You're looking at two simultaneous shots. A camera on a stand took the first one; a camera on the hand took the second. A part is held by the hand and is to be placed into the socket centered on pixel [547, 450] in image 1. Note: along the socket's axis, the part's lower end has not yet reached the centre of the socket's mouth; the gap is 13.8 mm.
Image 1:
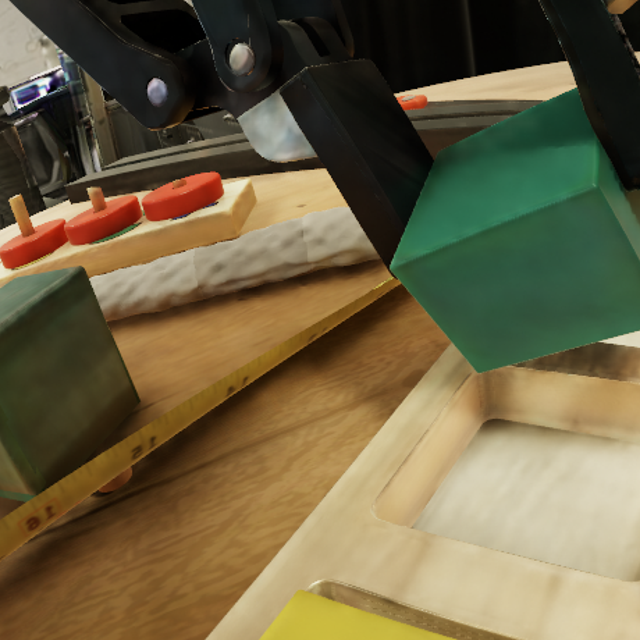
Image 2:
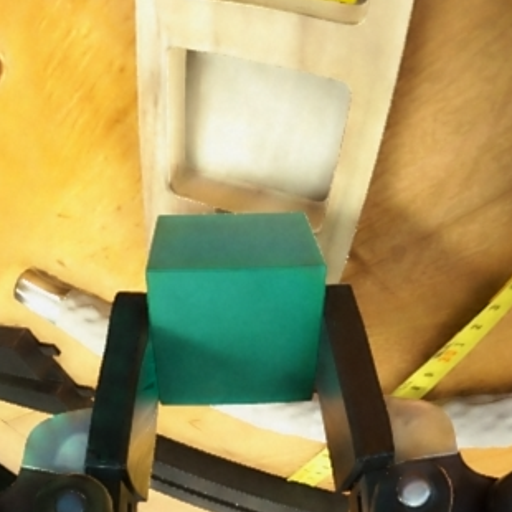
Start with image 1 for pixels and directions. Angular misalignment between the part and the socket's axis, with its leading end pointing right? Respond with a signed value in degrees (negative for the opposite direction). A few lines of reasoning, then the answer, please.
Leading end at [576, 278]
20 mm back along its center line: [514, 182]
If it were straight, that would be at [566, 158]
The difference has a component of 54.1 px left
At about 6.66 px/mm, that's 54.1 / 6.66 = 8.1 mm
Its back end leans asin(8.1 / 20) = 24° that way, so its leading end points right
Answer: 24

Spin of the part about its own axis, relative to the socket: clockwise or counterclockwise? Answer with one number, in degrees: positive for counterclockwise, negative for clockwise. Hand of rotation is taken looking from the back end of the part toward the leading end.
7

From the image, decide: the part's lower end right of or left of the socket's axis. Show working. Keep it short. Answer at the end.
Leading end at [576, 278], socket at [547, 450]
Gap along the axis ≈ 13.8 mm
Pushed straight in, it lands at [579, 350]
Its miss has a component of 35.5 px right
Scale that way ≈ 6.3 px/mm
Offset = 35.5 / 6.3 = 5.6 mm
Answer: Right

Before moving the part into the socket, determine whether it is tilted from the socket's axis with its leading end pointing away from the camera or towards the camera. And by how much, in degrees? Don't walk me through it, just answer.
12° away

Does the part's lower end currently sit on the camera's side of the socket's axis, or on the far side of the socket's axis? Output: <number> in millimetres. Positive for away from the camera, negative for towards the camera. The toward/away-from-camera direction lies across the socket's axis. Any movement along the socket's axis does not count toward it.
26.9

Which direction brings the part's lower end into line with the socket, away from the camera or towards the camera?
Towards

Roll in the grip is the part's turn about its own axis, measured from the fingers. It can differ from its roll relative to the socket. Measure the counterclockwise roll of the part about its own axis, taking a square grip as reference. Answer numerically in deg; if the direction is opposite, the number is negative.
-1
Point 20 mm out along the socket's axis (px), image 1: [539, 324]
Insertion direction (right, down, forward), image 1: [0.21, 0.79, 0.58]
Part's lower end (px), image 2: [232, 279]
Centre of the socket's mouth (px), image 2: [249, 145]
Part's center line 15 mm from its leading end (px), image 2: [235, 318]
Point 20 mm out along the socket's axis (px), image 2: [217, 201]
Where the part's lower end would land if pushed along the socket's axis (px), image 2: [250, 240]

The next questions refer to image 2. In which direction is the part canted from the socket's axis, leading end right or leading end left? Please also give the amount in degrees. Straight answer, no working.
14° left

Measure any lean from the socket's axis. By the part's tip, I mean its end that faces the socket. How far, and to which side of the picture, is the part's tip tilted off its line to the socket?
14° to the left
